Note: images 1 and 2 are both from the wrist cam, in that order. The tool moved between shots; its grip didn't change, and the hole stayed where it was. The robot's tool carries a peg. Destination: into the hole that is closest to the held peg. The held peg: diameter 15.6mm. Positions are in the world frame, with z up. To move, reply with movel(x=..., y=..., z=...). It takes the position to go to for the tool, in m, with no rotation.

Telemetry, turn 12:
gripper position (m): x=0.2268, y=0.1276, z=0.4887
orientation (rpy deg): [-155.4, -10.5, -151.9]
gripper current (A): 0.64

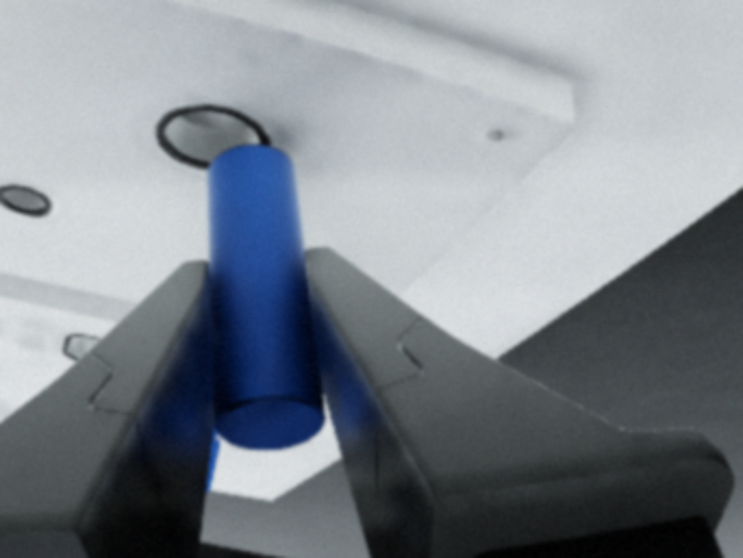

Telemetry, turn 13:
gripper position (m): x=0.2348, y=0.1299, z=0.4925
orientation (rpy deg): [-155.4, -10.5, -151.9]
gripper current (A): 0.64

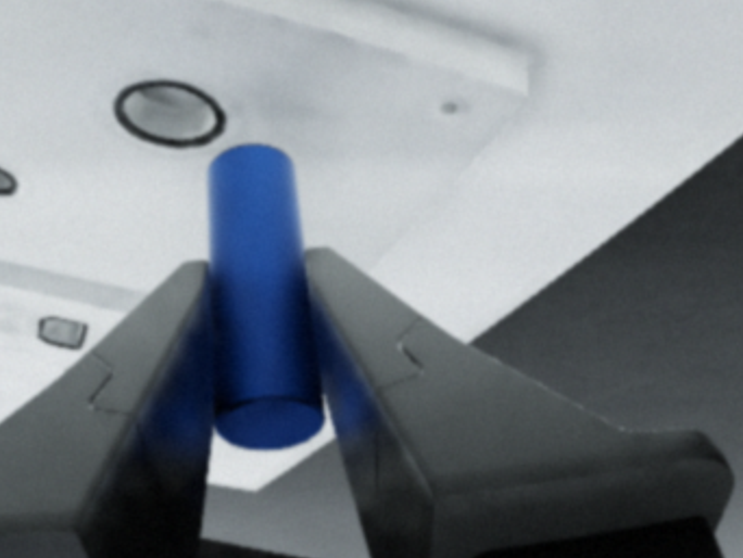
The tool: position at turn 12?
x=0.2268, y=0.1276, z=0.4887
